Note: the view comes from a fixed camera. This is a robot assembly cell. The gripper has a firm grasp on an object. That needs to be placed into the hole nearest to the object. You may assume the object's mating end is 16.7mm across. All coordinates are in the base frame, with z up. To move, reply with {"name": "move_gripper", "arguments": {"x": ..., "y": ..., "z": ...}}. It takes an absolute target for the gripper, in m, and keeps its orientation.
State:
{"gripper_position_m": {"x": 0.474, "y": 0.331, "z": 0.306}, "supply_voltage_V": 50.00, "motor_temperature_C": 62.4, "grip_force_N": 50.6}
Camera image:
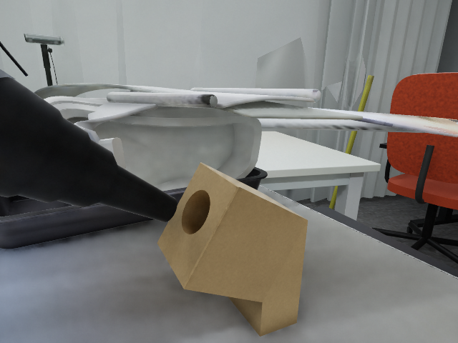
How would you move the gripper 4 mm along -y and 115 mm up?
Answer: {"name": "move_gripper", "arguments": {"x": 0.474, "y": 0.327, "z": 0.421}}
